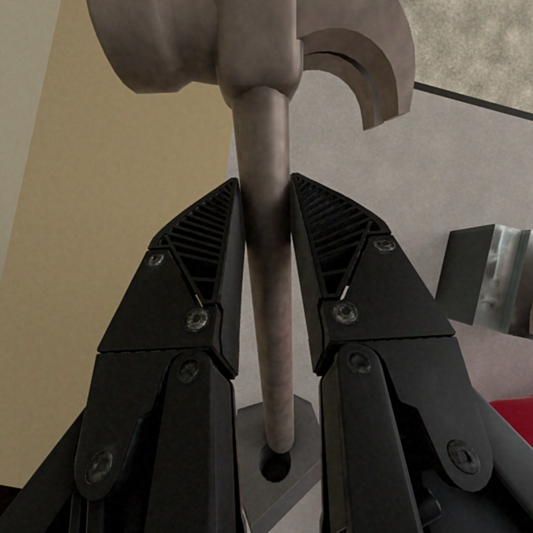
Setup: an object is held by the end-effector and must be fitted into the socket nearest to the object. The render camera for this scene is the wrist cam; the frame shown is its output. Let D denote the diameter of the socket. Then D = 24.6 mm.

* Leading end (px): [280, 436]
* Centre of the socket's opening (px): [274, 460]
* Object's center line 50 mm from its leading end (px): [277, 395]
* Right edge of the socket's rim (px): [290, 457]
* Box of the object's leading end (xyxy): [266, 421, 293, 453]
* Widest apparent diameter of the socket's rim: 42 px
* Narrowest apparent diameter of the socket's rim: 33 px
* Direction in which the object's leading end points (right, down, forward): [0.06, 0.92, 0.39]
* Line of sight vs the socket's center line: 24 degrees
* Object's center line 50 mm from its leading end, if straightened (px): [276, 394]
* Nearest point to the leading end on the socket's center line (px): [274, 459]
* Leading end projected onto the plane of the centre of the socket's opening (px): [280, 436]

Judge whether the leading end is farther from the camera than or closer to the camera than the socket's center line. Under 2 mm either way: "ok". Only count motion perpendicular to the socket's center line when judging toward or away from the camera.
Farther

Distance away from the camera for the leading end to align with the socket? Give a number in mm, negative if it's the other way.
-14

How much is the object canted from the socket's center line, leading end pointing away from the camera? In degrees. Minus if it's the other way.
1

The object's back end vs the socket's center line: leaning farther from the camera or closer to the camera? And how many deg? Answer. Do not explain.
Closer, 1 degree

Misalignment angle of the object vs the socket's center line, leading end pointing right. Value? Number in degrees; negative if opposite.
-1

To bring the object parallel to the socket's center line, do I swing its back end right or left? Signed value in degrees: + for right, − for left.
-1
